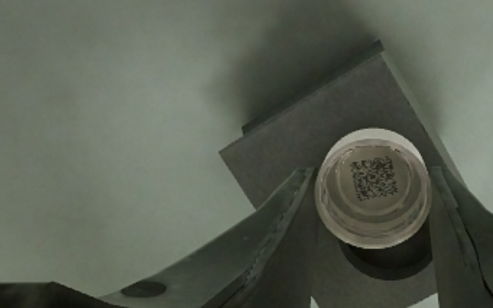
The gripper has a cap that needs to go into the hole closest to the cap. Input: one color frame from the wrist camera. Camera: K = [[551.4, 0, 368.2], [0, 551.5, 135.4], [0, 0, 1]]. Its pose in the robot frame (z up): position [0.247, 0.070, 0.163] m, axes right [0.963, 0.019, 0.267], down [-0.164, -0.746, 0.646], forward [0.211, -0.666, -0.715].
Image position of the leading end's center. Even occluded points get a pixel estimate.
(374,177)
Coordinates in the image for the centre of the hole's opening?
(388,231)
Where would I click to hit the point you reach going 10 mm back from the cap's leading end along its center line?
(373,189)
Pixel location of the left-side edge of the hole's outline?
(337,221)
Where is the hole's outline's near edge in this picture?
(398,182)
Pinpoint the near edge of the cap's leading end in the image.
(383,127)
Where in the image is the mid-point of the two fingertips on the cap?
(372,166)
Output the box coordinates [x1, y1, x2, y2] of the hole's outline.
[337, 181, 441, 280]
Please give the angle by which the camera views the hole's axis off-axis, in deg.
21
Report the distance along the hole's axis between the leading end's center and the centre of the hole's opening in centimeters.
1.89 cm
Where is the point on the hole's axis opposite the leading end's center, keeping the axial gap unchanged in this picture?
(385,255)
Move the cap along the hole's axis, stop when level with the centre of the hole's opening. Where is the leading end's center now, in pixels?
(378,161)
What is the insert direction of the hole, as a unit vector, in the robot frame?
[0.32, -0.50, -0.80]
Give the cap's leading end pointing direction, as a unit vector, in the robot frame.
[0.27, -0.45, -0.85]
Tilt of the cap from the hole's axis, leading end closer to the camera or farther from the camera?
Closer
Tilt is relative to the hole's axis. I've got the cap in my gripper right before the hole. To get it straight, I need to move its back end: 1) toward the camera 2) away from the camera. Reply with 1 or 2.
1
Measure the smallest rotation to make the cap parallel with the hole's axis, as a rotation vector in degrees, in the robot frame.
[-4, -3, 0]
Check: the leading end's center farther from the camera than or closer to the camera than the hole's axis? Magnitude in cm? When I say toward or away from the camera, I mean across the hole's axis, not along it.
2.25 cm closer
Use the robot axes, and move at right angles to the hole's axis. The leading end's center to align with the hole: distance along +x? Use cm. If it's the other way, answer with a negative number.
+0.04
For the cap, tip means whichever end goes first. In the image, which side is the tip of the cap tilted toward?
Left
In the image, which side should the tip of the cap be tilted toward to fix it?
Right
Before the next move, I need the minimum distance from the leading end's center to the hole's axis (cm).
2.37
